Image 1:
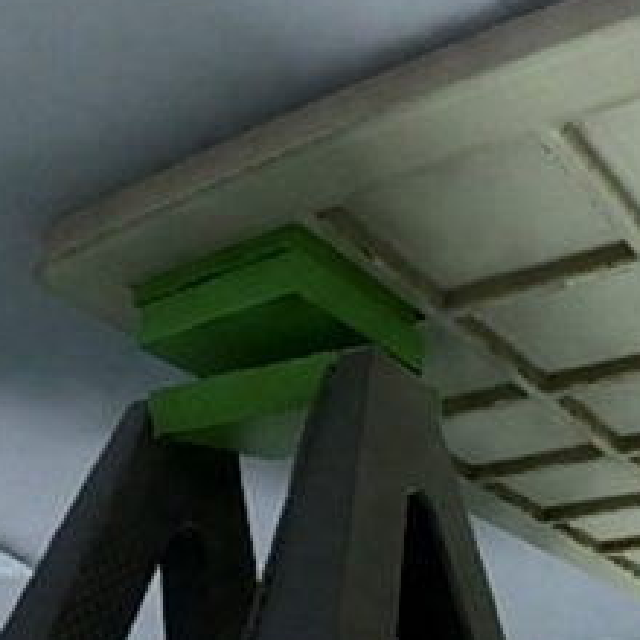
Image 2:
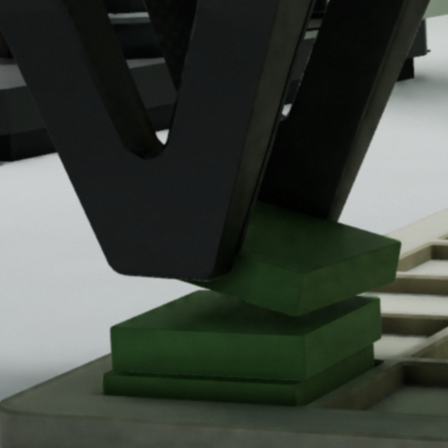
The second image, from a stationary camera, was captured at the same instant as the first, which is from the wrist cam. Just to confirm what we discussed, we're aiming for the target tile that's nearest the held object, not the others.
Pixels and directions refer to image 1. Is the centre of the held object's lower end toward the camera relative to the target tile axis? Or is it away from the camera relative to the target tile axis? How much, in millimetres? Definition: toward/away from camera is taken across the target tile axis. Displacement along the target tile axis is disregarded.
toward, 1.6 mm
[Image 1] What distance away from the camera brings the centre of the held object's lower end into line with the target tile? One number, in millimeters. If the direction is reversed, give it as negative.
1.6
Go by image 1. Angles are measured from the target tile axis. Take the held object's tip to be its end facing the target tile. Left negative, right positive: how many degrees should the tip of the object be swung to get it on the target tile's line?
7°
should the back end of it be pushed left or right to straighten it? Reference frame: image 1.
left
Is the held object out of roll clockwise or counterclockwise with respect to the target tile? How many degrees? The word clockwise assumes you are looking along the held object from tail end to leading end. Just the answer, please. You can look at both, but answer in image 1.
clockwise, 7°
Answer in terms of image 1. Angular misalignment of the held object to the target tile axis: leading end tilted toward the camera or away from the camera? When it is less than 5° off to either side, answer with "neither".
toward
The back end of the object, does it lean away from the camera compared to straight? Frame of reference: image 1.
Yes
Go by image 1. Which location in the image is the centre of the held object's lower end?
(298, 389)
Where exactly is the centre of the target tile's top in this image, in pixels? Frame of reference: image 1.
(280, 361)
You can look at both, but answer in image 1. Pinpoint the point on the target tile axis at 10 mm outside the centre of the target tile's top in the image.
(273, 439)
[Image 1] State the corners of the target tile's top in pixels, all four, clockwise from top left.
(131, 346), (294, 289), (426, 376), (269, 416)
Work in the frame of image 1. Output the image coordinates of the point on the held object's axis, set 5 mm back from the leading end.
(300, 431)
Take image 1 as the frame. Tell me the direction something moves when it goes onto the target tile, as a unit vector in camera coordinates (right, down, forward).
[0.04, -0.94, 0.35]
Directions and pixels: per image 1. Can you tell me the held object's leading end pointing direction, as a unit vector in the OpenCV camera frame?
[-0.07, -0.98, 0.17]
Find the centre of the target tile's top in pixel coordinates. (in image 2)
(247, 311)
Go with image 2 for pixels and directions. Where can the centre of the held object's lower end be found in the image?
(258, 271)
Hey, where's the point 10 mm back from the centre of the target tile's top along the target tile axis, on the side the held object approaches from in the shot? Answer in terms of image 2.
(244, 229)
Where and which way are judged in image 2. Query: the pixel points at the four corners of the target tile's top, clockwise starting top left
(106, 327), (197, 288), (383, 295), (303, 335)
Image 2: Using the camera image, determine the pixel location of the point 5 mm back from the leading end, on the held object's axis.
(264, 232)
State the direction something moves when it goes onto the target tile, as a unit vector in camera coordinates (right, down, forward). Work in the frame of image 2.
[0.04, 0.98, 0.19]
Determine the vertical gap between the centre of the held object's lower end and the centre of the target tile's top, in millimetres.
4.3 mm
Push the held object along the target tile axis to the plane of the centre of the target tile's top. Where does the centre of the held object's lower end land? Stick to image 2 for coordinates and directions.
(260, 306)
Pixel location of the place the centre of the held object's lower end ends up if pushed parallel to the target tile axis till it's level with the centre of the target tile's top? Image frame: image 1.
(300, 356)
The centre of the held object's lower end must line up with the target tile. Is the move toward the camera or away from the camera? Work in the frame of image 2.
toward
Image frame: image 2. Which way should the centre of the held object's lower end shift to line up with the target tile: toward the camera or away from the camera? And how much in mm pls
toward, 2.5 mm
